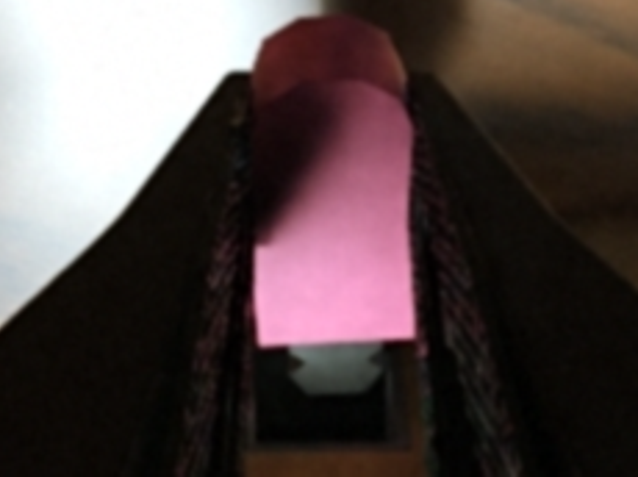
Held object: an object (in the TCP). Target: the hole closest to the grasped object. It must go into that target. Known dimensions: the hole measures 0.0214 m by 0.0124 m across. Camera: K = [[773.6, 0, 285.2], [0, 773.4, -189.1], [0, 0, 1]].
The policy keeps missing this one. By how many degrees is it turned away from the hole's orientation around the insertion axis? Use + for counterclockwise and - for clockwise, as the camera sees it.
2°
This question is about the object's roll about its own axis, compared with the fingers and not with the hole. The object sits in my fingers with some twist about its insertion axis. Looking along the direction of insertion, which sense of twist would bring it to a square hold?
Clockwise
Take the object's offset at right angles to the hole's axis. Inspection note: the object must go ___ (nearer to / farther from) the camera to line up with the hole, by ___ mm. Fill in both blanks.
Farther from, 1.9 mm
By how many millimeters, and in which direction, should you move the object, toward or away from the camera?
1.9 mm away from the camera
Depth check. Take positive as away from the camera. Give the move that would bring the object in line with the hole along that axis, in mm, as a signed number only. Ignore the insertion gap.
+1.9
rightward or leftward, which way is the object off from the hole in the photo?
rightward
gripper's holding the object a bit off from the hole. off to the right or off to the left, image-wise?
to the right
